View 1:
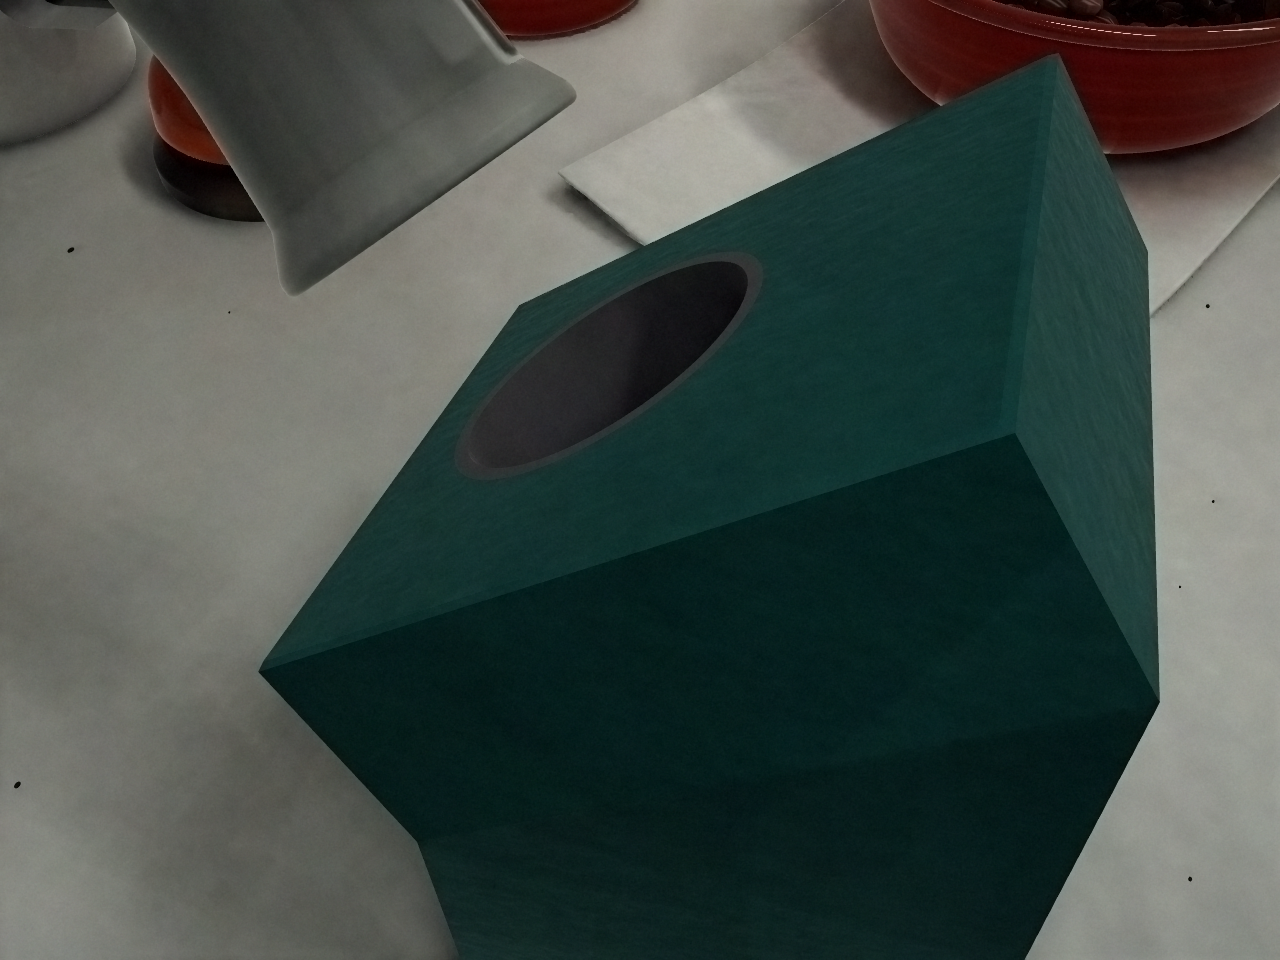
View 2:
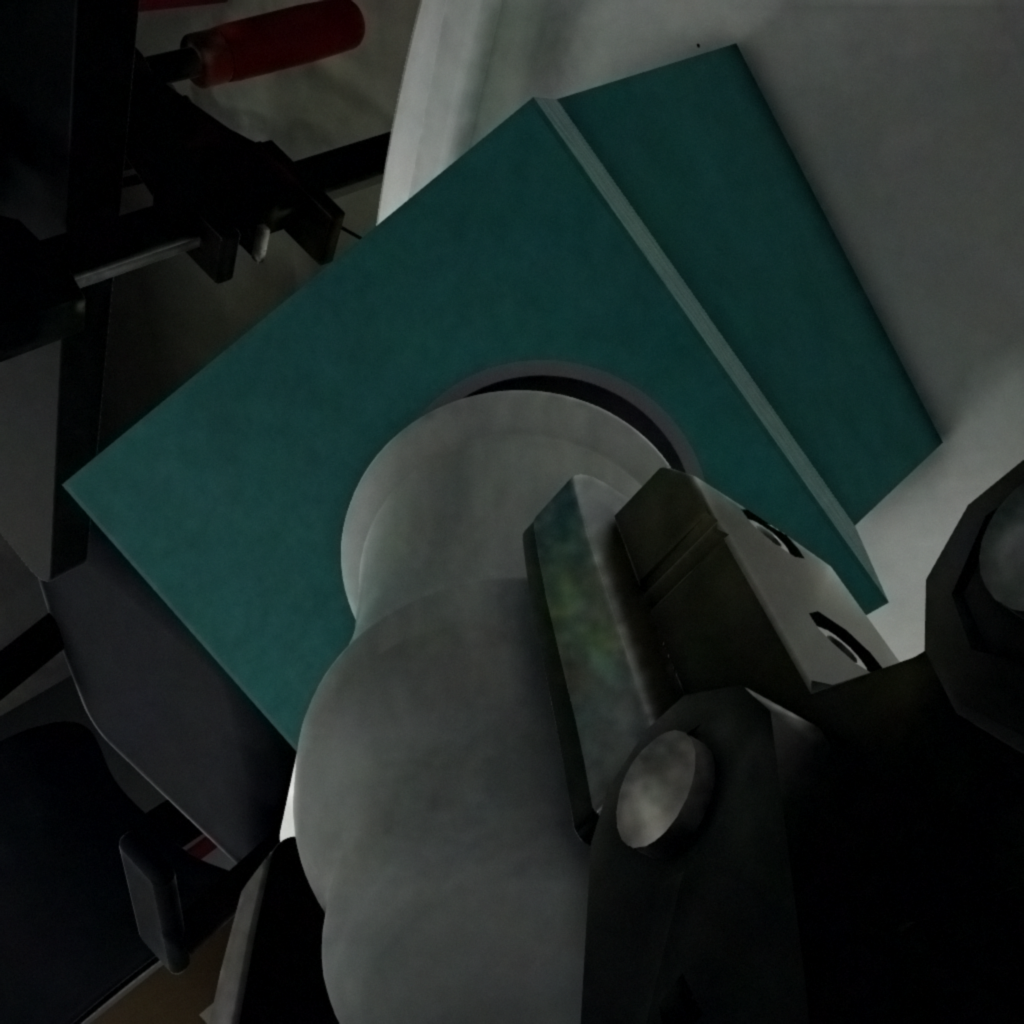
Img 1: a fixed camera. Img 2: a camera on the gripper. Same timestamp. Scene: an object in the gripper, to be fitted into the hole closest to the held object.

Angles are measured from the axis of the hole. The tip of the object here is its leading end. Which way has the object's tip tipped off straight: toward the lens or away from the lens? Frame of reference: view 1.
Toward the lens, by 8°.

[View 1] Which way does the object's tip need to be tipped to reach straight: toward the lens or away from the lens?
Away from the lens, by 8°.

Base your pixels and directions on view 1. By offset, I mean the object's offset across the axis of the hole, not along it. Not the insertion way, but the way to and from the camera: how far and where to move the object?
2.1 mm farther from the camera

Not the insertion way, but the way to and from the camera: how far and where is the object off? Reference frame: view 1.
2.1 mm too close to the camera

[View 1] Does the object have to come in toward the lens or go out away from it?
out

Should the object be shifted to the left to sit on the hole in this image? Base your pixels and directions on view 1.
No

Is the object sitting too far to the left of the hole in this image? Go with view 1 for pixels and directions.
Yes

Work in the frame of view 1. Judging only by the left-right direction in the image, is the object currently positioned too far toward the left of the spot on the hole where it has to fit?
Yes
